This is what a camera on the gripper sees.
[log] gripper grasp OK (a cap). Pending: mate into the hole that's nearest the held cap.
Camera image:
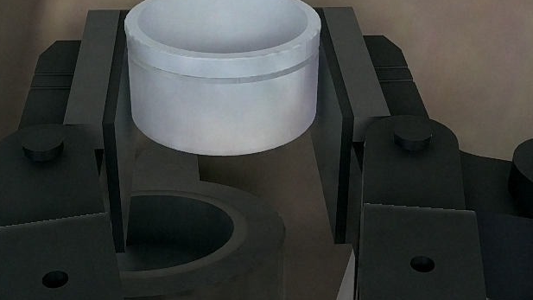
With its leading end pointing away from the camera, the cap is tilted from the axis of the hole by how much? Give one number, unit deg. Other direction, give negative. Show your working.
Leading end at (224, 113)
10 mm back along its center line: (223, 57)
If it were straight, that would be at (223, 54)
The difference has a component of 2.7 px towards the camera
At about 1.56 px/mm, that's 2.7 / 1.56 = 1.7 mm
Its tail end leans asin(1.7 / 10) = 10° that way, so its leading end points away from the camera
Answer: 10
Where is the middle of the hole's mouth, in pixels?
(142, 229)
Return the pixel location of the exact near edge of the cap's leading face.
(230, 159)
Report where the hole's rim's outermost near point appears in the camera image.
(140, 271)
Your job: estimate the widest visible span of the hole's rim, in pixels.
186
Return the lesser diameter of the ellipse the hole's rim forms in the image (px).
75
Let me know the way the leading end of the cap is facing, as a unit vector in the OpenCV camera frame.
[-0.03, 0.89, 0.46]
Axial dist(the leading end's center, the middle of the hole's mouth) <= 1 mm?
no
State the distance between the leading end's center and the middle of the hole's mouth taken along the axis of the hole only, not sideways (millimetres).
21.6
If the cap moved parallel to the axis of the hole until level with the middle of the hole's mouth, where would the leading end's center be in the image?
(227, 233)
